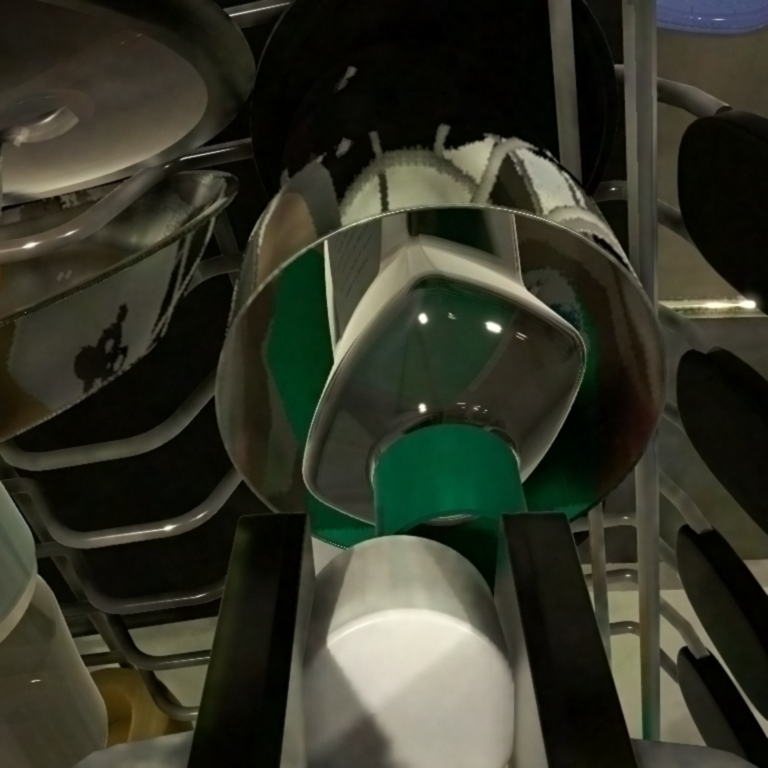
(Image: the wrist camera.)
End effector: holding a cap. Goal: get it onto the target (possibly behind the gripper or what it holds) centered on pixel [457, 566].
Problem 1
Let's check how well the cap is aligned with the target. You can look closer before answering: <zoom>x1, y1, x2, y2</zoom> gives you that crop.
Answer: <zoom>170, 308, 630, 768</zoom>
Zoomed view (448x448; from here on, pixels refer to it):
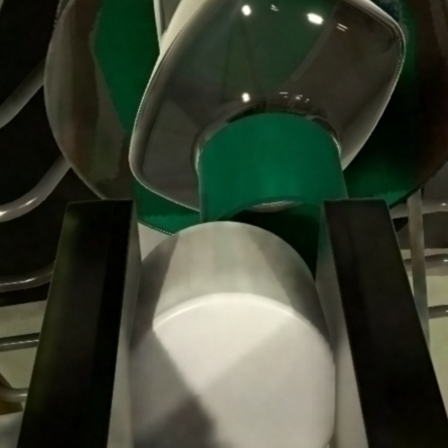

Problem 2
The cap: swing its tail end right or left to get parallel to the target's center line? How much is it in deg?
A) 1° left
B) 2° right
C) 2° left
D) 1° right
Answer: C

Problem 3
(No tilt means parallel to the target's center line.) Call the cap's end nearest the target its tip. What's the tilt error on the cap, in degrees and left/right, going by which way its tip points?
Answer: 2° left

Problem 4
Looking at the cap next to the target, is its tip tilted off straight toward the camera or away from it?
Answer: Its tip is tilted off away from the camera.
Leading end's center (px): (222, 311)
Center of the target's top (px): (279, 252)
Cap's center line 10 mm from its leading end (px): (226, 356)
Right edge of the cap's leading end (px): (319, 302)
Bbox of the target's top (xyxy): [201, 196, 358, 301]
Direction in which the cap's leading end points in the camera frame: [-0.03, -0.23, 0.97]
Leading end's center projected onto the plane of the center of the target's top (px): (219, 254)
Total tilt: 24°
